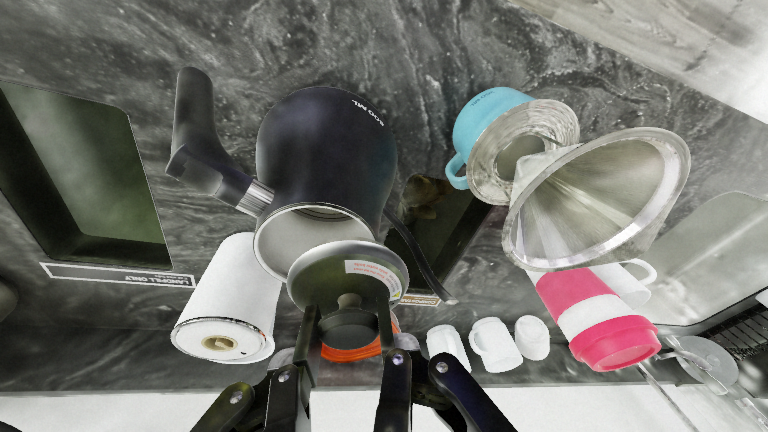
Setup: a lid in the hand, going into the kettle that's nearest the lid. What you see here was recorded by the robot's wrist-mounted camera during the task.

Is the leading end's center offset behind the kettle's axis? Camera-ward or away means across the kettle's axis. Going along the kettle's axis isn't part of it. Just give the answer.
Yes
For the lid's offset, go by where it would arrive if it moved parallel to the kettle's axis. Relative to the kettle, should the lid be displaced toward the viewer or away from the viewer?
Toward the viewer
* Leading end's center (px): (349, 271)
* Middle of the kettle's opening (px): (317, 253)
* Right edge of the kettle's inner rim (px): (373, 254)
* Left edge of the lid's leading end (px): (299, 270)
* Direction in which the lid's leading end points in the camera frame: [-0.10, -0.62, 0.78]
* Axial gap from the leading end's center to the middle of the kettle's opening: 3 mm
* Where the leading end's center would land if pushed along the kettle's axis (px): (349, 268)
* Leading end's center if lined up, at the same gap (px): (317, 256)
